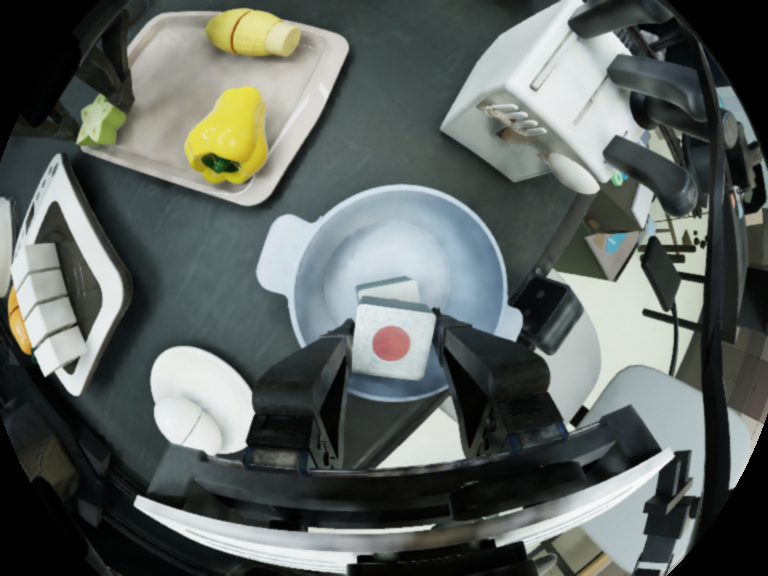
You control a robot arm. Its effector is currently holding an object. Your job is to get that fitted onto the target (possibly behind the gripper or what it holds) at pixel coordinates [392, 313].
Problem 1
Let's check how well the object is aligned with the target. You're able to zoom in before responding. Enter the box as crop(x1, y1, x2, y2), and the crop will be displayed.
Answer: crop(310, 240, 470, 400)
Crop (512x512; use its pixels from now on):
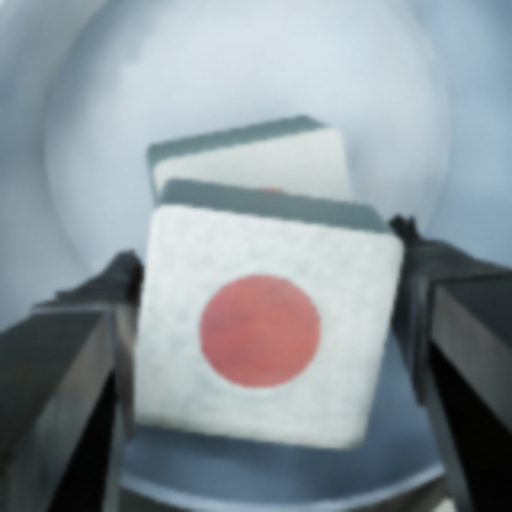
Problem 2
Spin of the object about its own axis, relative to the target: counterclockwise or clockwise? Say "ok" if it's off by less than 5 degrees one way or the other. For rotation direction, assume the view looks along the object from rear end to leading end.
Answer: clockwise
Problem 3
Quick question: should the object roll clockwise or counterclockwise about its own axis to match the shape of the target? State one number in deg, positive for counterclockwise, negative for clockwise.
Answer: 18
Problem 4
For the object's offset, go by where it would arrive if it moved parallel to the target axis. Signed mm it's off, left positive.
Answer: 4.6 mm
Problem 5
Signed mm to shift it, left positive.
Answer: -4.6 mm
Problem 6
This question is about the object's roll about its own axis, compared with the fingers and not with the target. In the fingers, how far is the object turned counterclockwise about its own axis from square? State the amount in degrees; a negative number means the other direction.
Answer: -12
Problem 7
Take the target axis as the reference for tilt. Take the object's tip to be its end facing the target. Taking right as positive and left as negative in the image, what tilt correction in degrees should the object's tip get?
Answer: -9°
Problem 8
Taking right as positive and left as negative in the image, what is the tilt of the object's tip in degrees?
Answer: 9°
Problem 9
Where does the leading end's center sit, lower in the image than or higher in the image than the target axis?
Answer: lower
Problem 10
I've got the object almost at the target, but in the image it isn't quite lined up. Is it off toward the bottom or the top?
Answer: bottom
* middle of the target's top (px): (263, 235)
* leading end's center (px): (257, 290)
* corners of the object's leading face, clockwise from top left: (163, 174), (381, 205), (343, 395), (137, 369)
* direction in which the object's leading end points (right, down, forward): [-0.02, -0.16, 0.99]
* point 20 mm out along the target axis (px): (287, 264)
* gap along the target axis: 16.9 mm
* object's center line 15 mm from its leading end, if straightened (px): (275, 318)
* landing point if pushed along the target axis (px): (239, 263)
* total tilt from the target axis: 9 degrees
